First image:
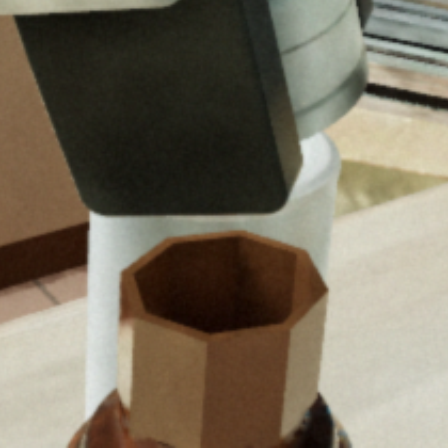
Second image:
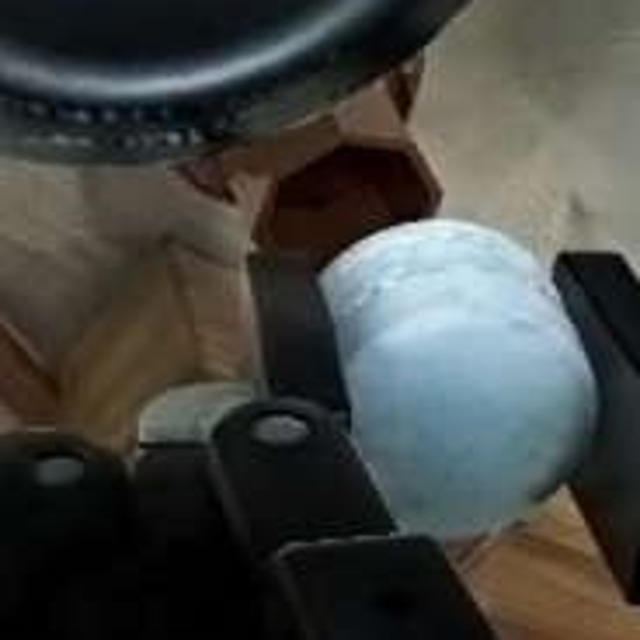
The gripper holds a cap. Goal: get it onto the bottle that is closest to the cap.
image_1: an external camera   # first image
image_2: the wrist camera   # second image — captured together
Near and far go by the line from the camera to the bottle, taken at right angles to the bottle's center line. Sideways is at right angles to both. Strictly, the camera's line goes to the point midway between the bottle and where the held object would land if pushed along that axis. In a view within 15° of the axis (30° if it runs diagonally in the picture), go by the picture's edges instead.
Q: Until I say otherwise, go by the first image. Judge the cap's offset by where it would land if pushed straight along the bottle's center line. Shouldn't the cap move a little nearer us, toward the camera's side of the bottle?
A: Yes

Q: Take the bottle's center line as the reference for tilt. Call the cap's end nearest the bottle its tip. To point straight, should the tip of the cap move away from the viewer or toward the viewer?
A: toward

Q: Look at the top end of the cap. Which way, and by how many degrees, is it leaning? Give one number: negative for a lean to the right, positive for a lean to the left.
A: +13°

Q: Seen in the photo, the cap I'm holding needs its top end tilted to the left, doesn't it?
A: No
